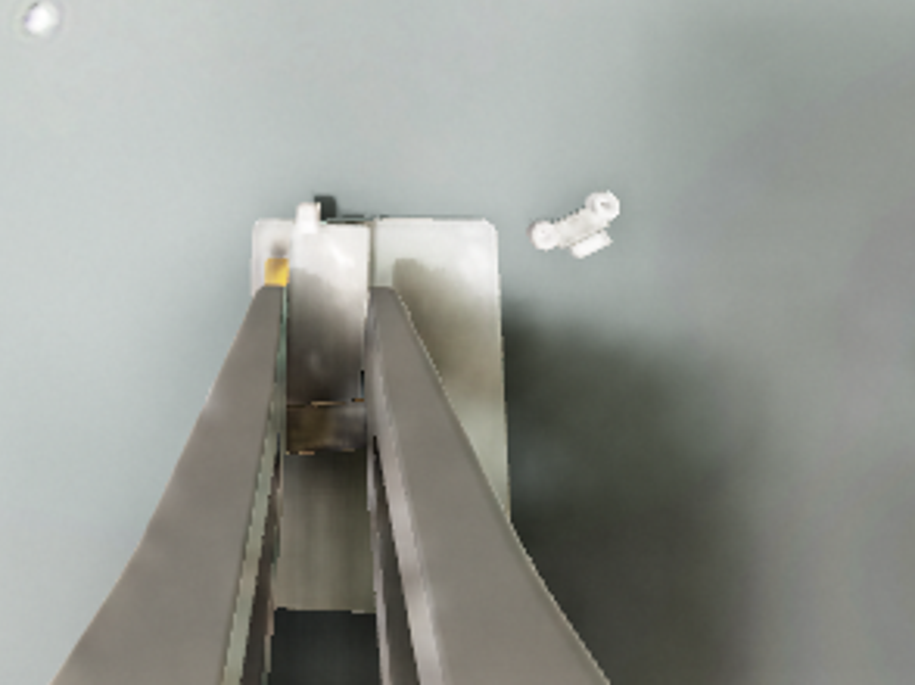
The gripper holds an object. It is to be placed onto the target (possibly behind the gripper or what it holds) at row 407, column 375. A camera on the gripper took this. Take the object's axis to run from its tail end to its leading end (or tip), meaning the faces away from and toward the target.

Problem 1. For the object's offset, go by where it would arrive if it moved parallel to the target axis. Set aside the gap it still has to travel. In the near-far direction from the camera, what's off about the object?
It's too near the camera.
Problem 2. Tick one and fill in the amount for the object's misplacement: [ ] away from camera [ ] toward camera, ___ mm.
Toward camera, 11 mm
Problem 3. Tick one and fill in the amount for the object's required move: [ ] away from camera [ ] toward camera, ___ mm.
Away from camera, 11 mm
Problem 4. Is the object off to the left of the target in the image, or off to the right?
It's off to the left.
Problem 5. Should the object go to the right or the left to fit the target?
It should go to the right.
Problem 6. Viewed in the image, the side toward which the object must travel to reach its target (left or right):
Right
